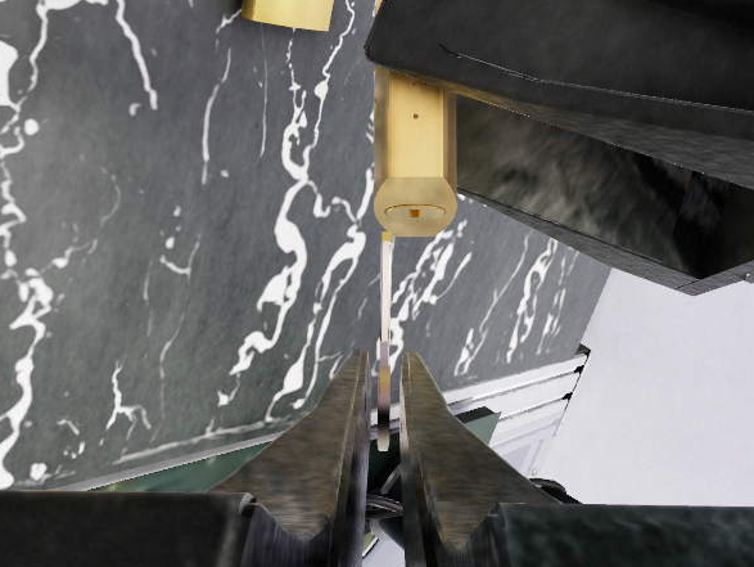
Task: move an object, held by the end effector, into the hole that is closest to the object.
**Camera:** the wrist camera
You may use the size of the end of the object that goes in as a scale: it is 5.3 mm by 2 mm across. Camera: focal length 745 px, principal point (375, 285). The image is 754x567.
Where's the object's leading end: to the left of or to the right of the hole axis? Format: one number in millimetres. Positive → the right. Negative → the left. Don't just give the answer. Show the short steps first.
Leading end at (386, 232), hole at (415, 213)
Gap along the axis ≈ 3.6 mm
Pushed straight in, it lands at (386, 213)
Its miss has a component of 28.3 px to the left
Scale that way ≈ 5.24 px/mm
Offset = 28.3 / 5.24 = 5.4 mm
So: -5.4

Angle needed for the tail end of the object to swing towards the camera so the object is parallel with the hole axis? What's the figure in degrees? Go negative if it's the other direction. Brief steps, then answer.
If it were straight, the object would be seen about 78° from end-on
It's seen about 88° from end-on
Its tail end leans 88 - 78 = 10° further from the camera, so its leading end points nearer to the camera
So: 10

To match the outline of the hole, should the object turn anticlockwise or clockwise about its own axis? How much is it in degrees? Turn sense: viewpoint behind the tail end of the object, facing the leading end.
anticlockwise, 1°

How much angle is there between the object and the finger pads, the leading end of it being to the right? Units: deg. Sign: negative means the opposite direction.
1
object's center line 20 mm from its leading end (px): (384, 336)
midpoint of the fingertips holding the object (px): (382, 341)
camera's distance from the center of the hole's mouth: 14.3 cm
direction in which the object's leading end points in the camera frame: [0.01, -1.00, -0.03]
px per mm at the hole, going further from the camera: 1.2
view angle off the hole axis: 77°
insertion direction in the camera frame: [0.01, -0.99, 0.13]
